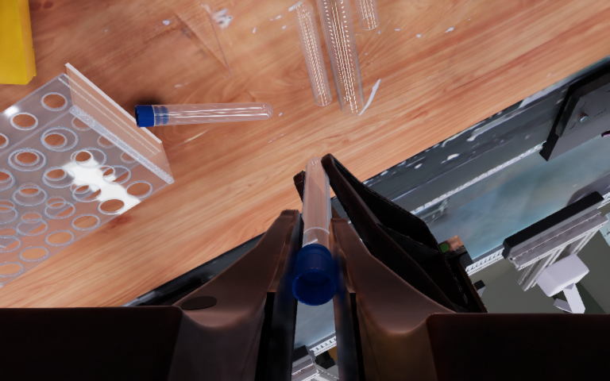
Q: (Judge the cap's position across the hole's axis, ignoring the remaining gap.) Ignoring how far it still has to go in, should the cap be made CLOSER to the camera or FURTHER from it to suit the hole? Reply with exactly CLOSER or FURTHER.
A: FURTHER

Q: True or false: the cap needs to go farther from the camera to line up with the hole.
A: True

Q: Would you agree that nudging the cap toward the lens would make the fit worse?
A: Yes
